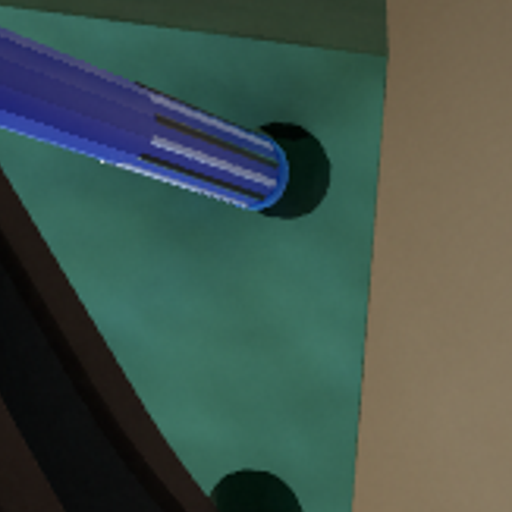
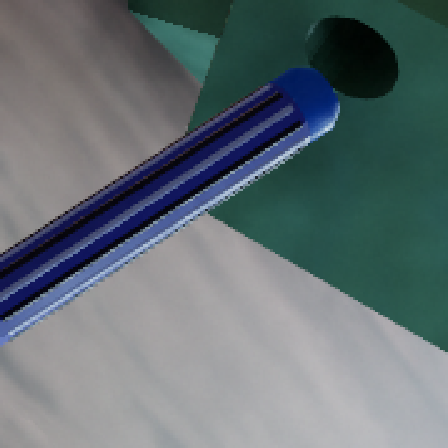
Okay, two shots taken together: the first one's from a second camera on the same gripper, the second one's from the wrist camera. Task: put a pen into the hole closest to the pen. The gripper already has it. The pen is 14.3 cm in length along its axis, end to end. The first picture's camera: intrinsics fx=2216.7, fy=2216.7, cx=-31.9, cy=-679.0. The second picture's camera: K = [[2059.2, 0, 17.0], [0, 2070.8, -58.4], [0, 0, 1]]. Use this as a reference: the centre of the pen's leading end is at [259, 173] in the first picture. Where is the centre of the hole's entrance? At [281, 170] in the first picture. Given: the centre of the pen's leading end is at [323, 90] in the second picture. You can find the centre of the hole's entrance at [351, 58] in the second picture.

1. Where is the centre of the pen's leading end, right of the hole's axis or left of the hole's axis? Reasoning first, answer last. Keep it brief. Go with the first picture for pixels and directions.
Leading end at [259, 173], hole at [281, 170]
Gap along the axis ≈ 3.4 mm
Pushed straight in, it lands at [260, 160]
Its miss has a component of 22.4 px left
Scale that way ≈ 10.57 px/mm
Offset = 22.4 / 10.57 = 2.1 mm
=> Left
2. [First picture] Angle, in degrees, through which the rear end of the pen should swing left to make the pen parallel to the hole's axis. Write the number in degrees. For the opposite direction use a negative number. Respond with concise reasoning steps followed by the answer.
Leading end at [259, 173]
50 mm back along its center line: [56, 98]
If it were straight, that would be at [229, 434]
The difference has a component of 210.2 px left
At about 13.51 px/mm, that's 210.2 / 13.51 = 15.6 mm
Its rear end leans asin(15.6 / 50) = 18° that way, so its leading end points right
=> -18
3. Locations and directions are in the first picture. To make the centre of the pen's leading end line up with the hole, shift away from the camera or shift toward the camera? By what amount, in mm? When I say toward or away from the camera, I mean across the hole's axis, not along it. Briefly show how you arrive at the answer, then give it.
The first picture: leading end at [259, 173], hole at [281, 170]
The second picture: leading end at [323, 90], hole at [351, 58]
Let g be the gap along the axis, d the offset away from the first picture's camera, and s the offset to the right in the first picture
s ≈ -2.1 mm
In the first picture it looks 0.5 mm out along the axis: 0.36 g + 0.93 d + 0.01 s = 0.5
In the second picture it looks 3.9 mm out along the axis: 0.7 g - 0.08 d - 0.7 s = 3.9
Solving: g = 3.4 mm, d = -0.8 mm
=> 0.8 mm away
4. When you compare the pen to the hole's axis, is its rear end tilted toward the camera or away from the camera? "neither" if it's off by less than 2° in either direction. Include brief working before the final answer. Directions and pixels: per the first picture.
Leading end at [259, 173]
50 mm back along its center line: [56, 98]
If it were straight, that would be at [229, 434]
The difference has a component of 263.7 px toward the camera
At about 13.29 px/mm, that's 263.7 / 13.29 = 19.8 mm
Its rear end leans asin(19.8 / 50) = 23° that way, so its leading end points away from the camera
=> Toward
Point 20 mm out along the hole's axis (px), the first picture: [274, 257]
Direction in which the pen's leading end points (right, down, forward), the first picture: [0.42, 0.42, 0.80]
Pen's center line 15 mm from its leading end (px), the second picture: [191, 176]
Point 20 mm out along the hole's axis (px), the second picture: [258, 194]
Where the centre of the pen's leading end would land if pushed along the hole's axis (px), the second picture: [337, 69]
